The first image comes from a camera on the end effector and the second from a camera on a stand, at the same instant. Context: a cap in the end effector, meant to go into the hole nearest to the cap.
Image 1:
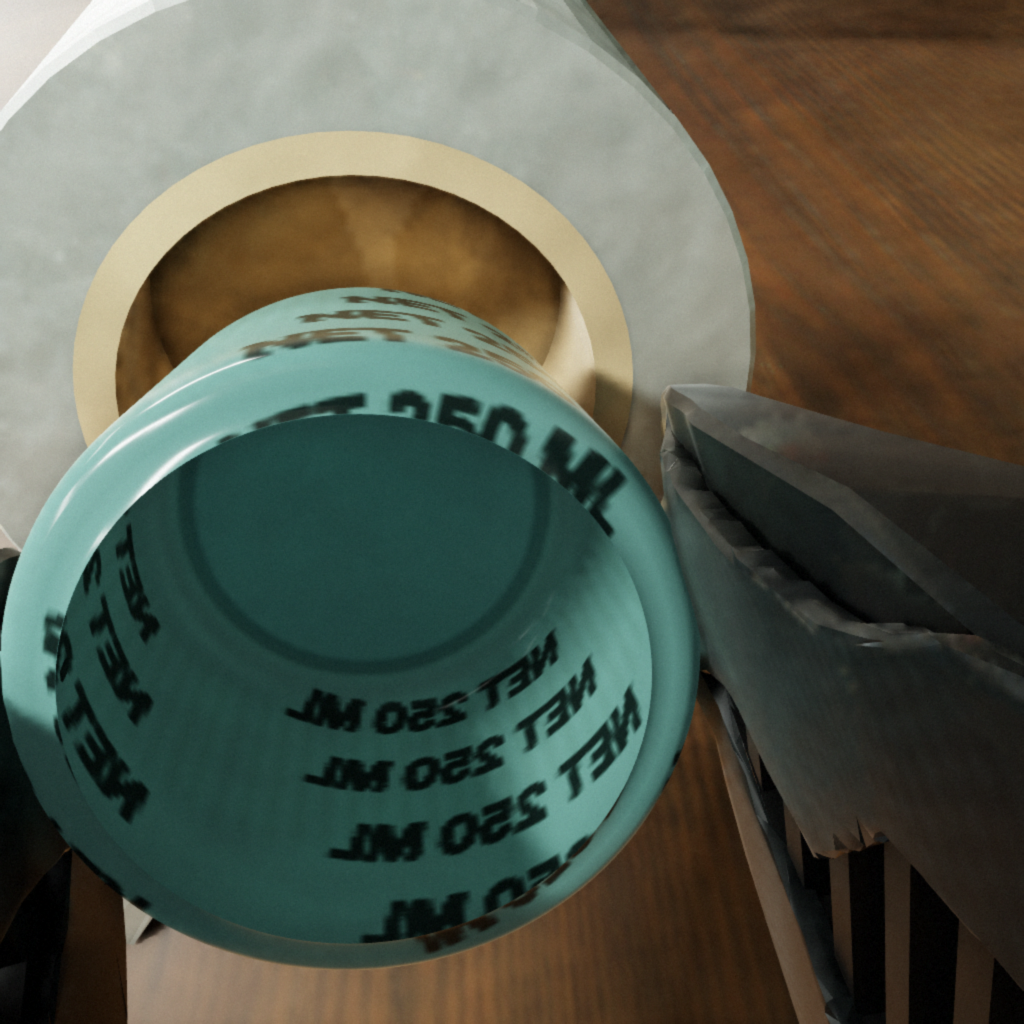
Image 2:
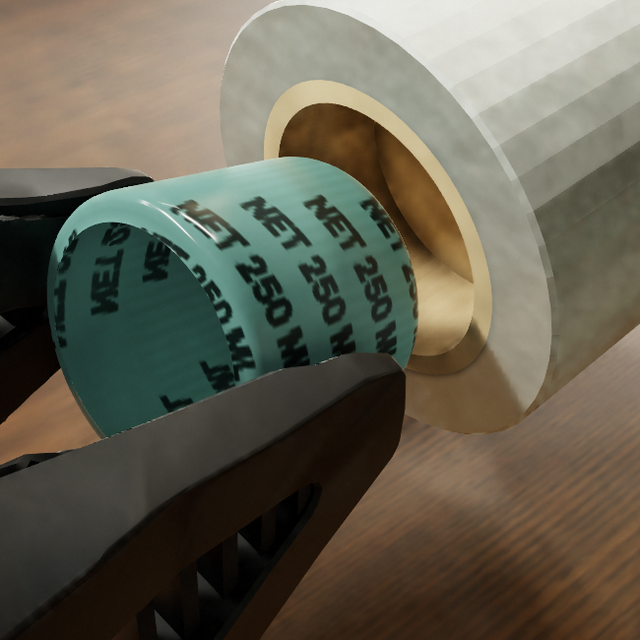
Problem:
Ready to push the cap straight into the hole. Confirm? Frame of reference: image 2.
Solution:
Not yet. Tilt the cap's tail end 8° toward the bottom of the picture and 16° further from the camera, pivoting on its leading end. Shift the cap 1.9 mm toward the top of the picture and 4.0 mm nearer to the camera. Then guide it straight in.
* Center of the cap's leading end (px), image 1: (367, 508)
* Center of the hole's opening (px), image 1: (362, 407)
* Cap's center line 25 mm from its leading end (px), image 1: (364, 668)
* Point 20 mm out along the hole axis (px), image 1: (366, 582)
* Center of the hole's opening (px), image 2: (371, 234)
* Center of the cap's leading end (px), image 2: (326, 280)
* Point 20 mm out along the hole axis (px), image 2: (241, 312)
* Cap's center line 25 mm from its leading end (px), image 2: (165, 342)
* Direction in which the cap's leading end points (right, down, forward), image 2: [0.54, -0.28, 0.80]
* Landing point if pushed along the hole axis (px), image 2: (365, 256)
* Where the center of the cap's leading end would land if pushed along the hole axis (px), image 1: (366, 457)
